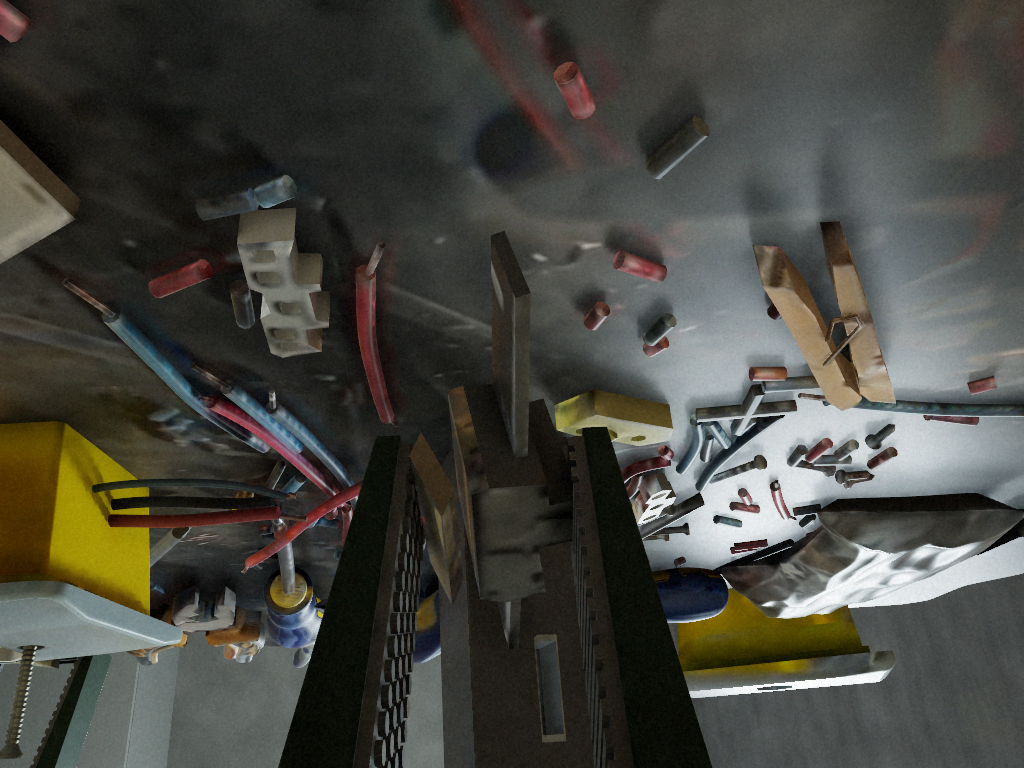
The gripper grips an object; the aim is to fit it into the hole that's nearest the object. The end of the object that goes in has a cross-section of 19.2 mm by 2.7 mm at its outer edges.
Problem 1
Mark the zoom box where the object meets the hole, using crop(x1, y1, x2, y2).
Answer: crop(320, 368, 720, 768)
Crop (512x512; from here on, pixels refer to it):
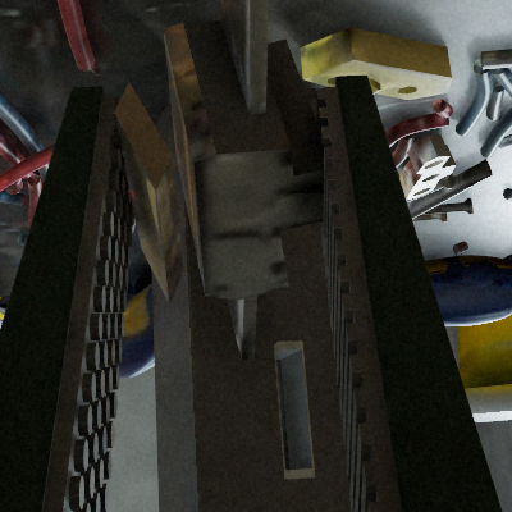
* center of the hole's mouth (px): (293, 408)
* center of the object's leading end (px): (237, 315)
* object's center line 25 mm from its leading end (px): (235, 233)
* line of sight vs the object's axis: 33°
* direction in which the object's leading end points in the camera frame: [0.01, 0.75, 0.66]
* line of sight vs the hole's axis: 19°
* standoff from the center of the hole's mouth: 12.4 mm
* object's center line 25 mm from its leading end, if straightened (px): (275, 288)
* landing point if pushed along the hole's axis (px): (220, 327)
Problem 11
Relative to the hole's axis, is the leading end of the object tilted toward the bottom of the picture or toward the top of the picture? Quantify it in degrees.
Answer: down, 27°
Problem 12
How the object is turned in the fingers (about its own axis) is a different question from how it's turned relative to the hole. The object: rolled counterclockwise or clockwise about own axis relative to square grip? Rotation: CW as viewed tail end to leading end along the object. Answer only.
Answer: counterclockwise
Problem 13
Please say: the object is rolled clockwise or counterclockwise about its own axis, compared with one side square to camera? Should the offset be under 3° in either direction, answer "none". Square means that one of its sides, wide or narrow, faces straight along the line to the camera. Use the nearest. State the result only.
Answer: counterclockwise
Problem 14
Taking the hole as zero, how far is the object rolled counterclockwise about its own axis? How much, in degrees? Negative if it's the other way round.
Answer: 5
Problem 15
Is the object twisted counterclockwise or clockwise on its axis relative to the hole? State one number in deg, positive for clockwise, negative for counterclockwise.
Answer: -5
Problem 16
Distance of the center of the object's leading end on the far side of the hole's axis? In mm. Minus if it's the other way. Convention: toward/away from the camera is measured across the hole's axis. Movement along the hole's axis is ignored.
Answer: -6.8
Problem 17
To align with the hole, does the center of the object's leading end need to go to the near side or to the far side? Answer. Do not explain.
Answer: far side
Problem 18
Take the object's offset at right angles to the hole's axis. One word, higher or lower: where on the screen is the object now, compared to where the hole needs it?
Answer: higher
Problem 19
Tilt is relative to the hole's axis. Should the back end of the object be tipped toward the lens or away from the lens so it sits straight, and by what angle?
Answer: Away from the lens, 4°
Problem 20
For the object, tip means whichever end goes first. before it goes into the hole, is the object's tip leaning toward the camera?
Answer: no
